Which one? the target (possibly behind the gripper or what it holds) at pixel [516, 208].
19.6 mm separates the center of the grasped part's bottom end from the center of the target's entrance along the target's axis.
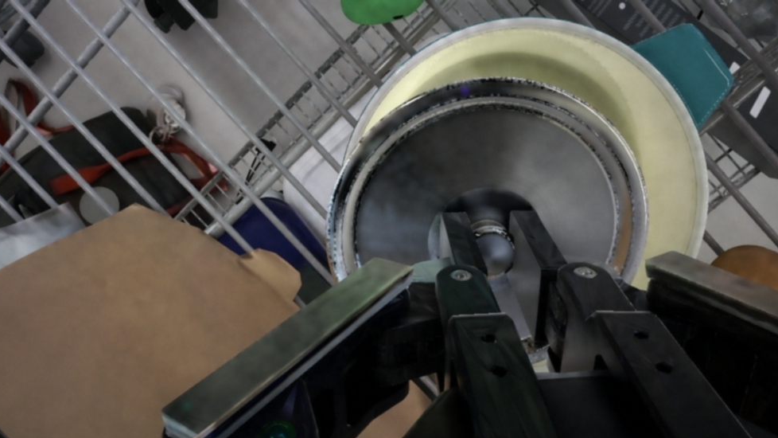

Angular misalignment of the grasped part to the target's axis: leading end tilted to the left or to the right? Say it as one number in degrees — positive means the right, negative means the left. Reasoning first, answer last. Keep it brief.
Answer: Leading end at (483, 236)
10 mm back along its center line: (488, 249)
If it were straight, that would be at (485, 242)
The difference has a component of 3.3 px to the right
At about 3.39 px/mm, that's 3.3 / 3.39 = 1.0 mm
Its back end leans asin(1.0 / 10) = 6° that way, so its leading end points to the left
Final answer: -6

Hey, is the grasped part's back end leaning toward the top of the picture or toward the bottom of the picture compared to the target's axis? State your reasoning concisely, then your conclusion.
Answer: Leading end at (483, 236)
10 mm back along its center line: (488, 249)
If it were straight, that would be at (485, 242)
The difference has a component of 6.9 px toward the bottom of the picture
At about 3.27 px/mm, that's 6.9 / 3.27 = 2.1 mm
Its back end leans asin(2.1 / 10) = 12° that way, so its leading end points toward the top of the picture
Final answer: down

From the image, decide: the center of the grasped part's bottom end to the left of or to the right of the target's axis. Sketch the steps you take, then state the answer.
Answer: Leading end at (483, 236), target at (516, 208)
Gap along the axis ≈ 19.6 mm
Pushed straight in, it lands at (480, 225)
Its miss has a component of 35.0 px to the left
Scale that way ≈ 2.92 px/mm
Offset = 35.0 / 2.92 = 12.0 mm
Final answer: left

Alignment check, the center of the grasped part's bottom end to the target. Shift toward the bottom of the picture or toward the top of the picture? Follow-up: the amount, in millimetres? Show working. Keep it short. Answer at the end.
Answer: Leading end at (483, 236), target at (516, 208)
Gap along the axis ≈ 19.6 mm
Pushed straight in, it lands at (480, 225)
Its miss has a component of 17.7 px toward the bottom of the picture
Scale that way ≈ 2.84 px/mm
Offset = 17.7 / 2.84 = 6.2 mm
Final answer: 6.2 mm up
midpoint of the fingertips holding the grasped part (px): (486, 242)
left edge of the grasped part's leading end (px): (347, 238)
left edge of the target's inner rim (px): (343, 205)
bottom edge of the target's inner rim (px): (508, 372)
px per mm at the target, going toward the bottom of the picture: 2.9
